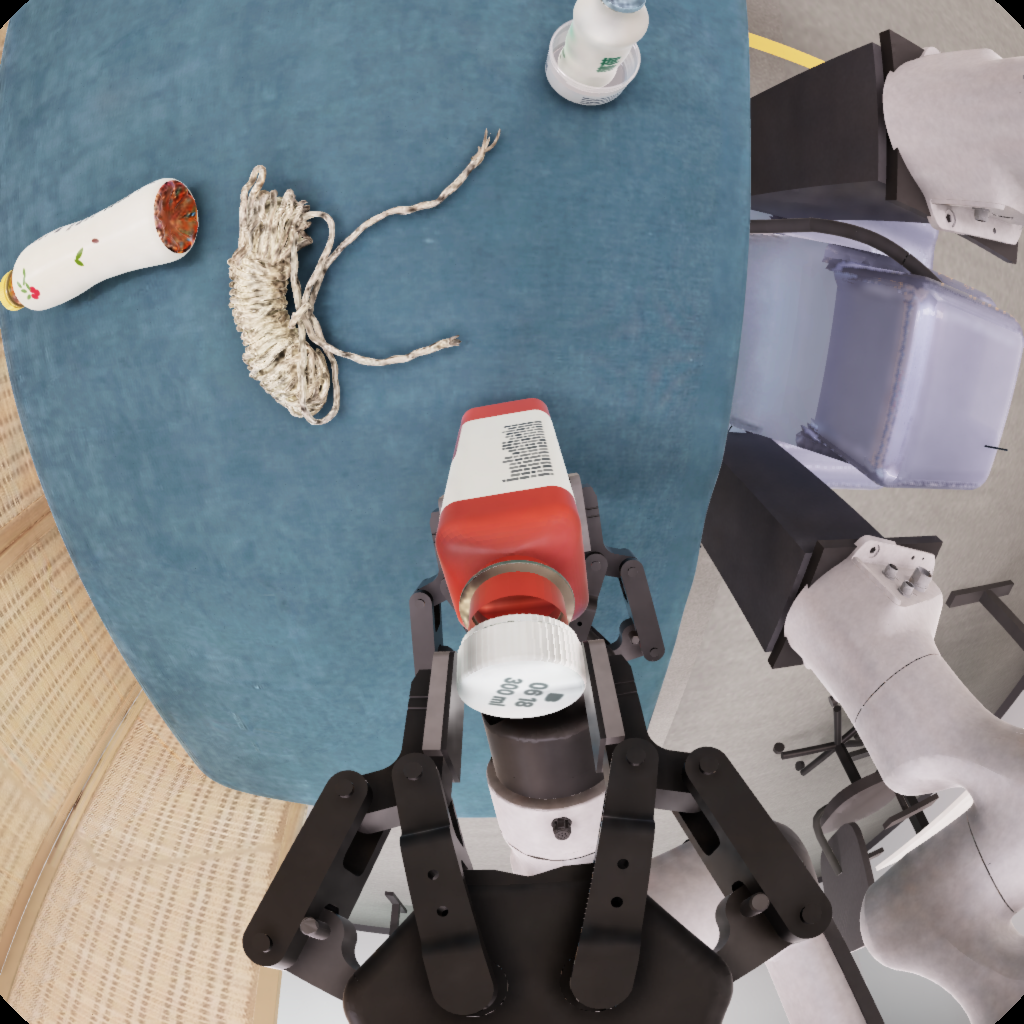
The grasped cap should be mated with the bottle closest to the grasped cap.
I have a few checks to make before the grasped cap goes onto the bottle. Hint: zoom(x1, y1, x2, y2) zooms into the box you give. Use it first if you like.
zoom(370, 500, 590, 720)
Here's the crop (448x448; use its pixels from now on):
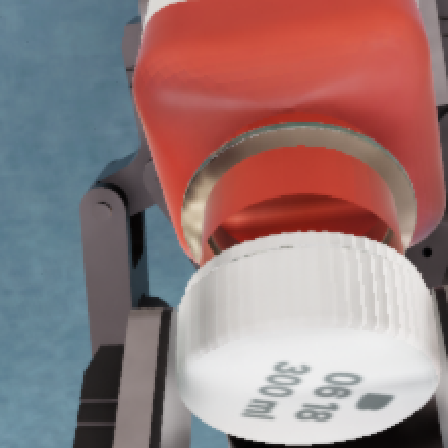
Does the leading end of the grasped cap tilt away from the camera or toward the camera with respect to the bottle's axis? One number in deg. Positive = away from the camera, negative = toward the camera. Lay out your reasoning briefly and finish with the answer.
Leading end at (304, 300)
10 mm back along its center line: (307, 353)
If it were straight, that would be at (306, 346)
The difference has a component of 8.7 px away from the camera
At about 4.2 px/mm, that's 8.7 / 4.2 = 2.1 mm
Its rear end leans asin(2.1 / 10) = 12° that way, so its leading end points toward the camera
Answer: -12
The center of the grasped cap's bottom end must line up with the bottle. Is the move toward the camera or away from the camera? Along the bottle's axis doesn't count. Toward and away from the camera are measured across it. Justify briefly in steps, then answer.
Leading end at (304, 300), bottle at (299, 223)
Gap along the axis ≈ 21.8 mm
Pushed straight on, it lands at (300, 214)
Its miss has a component of 8.8 px toward the camera
Scale that way ≈ 4.19 px/mm
Offset = 8.8 / 4.19 = 2.1 mm
Answer: away
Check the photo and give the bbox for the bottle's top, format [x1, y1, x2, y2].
[181, 126, 418, 305]
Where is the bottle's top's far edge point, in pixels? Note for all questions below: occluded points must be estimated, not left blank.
(303, 305)
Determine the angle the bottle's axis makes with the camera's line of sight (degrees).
41
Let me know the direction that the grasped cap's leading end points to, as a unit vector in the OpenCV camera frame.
[-0.04, -0.66, 0.75]
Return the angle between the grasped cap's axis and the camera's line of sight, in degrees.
58
